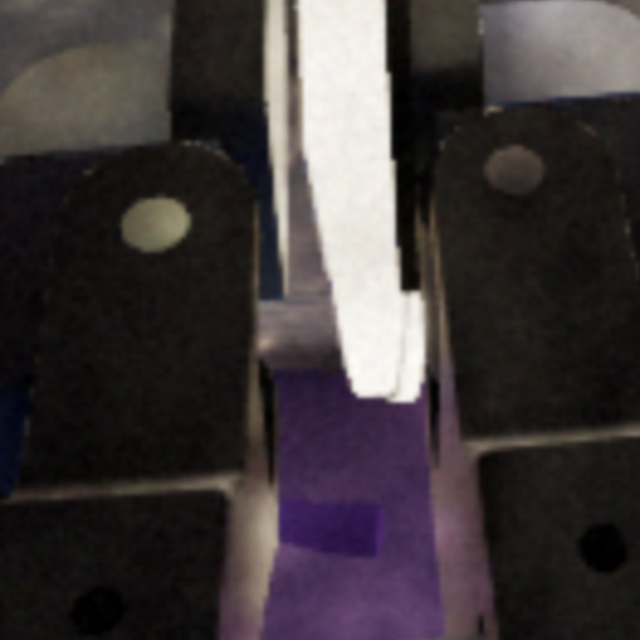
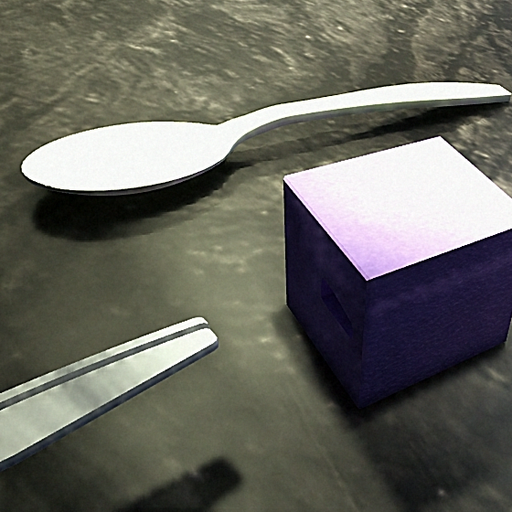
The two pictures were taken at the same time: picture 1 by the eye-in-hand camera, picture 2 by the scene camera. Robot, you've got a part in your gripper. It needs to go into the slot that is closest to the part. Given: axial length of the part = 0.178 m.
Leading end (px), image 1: (385, 389)
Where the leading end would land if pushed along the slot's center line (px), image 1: (360, 542)
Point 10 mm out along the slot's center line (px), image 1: (330, 465)
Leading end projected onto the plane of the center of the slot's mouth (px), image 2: (327, 289)
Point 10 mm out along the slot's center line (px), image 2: (289, 325)
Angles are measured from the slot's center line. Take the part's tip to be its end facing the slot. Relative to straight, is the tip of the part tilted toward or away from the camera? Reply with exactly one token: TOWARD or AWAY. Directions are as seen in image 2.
AWAY
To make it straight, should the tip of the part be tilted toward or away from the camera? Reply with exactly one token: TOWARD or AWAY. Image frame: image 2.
TOWARD
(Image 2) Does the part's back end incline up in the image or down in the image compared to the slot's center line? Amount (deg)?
5.7 degrees down
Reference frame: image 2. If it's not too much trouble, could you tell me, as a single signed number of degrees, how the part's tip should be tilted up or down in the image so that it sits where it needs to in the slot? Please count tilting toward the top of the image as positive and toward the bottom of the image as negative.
-5.7°
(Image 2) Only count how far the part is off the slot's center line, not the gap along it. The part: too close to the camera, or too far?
Too far
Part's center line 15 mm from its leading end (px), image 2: (128, 369)
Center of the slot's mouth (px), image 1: (321, 528)
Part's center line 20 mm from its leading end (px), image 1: (378, 249)
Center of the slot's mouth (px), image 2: (336, 307)
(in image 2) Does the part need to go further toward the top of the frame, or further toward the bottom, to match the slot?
Further toward the bottom
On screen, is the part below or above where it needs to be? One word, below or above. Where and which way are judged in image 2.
above
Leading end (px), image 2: (210, 331)
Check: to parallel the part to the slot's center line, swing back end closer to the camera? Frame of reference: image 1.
No
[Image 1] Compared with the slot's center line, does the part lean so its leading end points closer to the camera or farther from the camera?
Farther
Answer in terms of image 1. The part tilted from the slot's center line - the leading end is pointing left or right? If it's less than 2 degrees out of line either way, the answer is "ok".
Right
